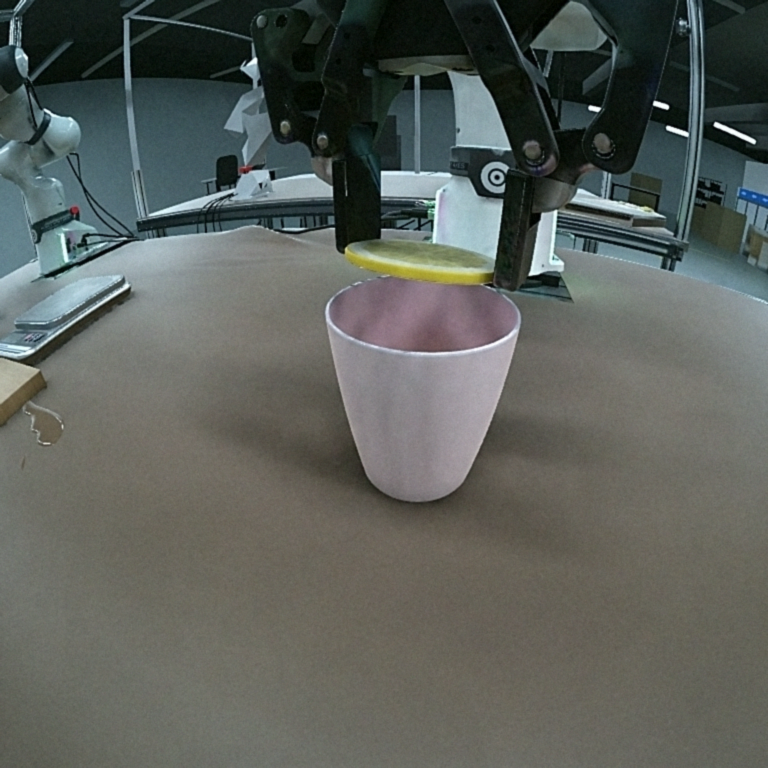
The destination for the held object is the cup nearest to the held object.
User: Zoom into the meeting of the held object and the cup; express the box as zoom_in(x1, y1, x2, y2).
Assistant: zoom_in(210, 170, 530, 490)
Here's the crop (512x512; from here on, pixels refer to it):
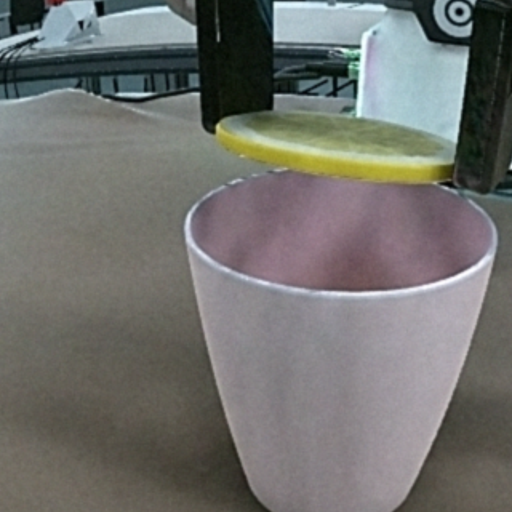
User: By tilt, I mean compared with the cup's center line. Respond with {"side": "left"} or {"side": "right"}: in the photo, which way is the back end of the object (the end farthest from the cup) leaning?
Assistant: {"side": "right"}
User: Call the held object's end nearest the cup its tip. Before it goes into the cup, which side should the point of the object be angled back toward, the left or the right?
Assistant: It should be angled back toward the right.
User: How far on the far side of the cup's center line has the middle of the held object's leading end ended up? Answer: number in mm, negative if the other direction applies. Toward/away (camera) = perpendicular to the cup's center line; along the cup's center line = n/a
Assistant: +0.7
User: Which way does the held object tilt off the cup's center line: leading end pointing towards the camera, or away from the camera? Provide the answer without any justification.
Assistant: Towards
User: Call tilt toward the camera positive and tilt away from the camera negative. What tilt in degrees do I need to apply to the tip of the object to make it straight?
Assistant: -5°
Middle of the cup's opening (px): [341, 215]
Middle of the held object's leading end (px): [342, 148]
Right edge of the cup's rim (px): [490, 223]
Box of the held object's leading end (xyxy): [215, 123, 467, 184]
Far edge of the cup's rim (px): [342, 167]
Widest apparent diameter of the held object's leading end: 254 px
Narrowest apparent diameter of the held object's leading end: 51 px
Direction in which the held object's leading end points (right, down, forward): [-0.08, 0.86, 0.51]
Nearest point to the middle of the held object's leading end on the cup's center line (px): [343, 149]
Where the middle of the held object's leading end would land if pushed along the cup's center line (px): [340, 214]
